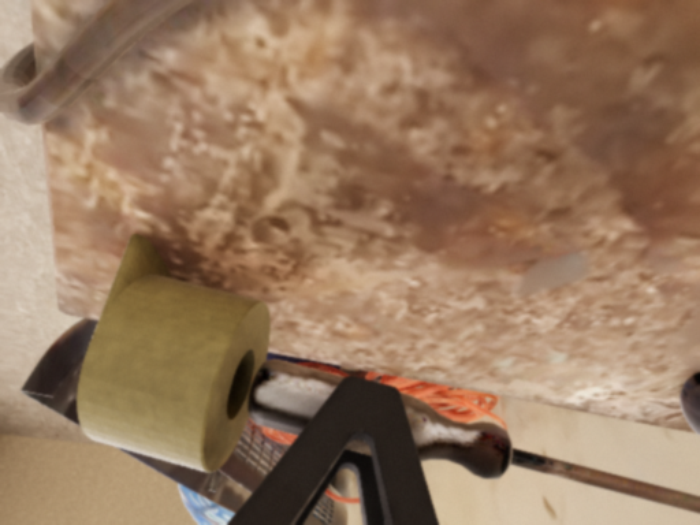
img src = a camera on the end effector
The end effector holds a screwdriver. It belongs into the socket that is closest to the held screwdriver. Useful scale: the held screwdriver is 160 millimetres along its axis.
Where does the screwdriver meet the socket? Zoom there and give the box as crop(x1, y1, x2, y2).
crop(130, 155, 500, 525)
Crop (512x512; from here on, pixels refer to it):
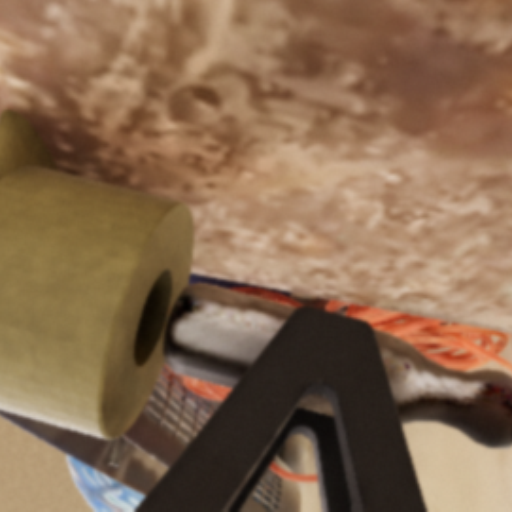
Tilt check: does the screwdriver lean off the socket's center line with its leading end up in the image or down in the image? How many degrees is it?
0°
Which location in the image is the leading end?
(169, 321)
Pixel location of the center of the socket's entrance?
(154, 316)
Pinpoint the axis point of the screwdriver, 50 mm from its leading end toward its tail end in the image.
(420, 387)
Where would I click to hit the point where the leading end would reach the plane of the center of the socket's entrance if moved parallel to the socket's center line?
(152, 316)
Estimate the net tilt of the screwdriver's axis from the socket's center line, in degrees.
1°
